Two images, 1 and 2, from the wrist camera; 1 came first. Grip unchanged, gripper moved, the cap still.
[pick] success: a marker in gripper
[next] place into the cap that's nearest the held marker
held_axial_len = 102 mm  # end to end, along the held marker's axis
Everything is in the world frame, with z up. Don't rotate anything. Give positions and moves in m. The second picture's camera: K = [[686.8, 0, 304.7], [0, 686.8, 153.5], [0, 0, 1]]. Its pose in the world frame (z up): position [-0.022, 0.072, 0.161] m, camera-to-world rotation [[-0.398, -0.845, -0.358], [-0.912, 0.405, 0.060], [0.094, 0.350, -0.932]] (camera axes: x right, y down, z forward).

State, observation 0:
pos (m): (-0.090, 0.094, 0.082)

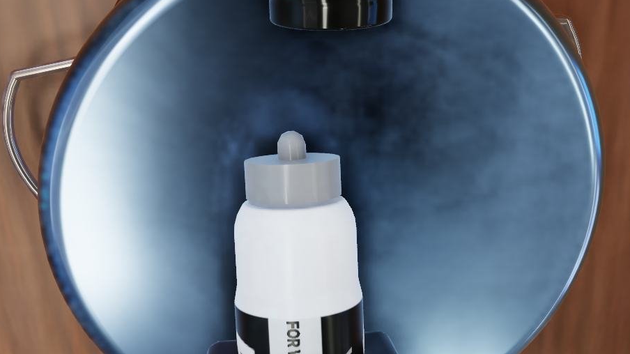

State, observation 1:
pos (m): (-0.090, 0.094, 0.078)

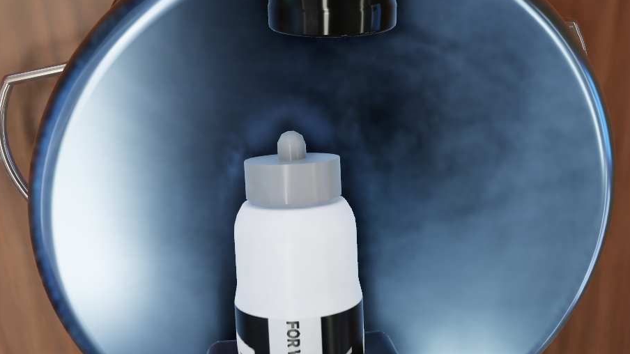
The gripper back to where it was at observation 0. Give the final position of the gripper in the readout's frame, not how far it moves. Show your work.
Now at (-0.090, 0.094, 0.078)
Move by (0.000, 0.000, 0.004)
x: -0.090 + 0.000 = -0.090
y: 0.094 + 0.000 = 0.094
z: 0.078 + 0.004 = 0.082
Answer: (-0.090, 0.094, 0.082)
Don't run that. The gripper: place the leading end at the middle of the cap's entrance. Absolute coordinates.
(-0.079, 0.084, 0.081)
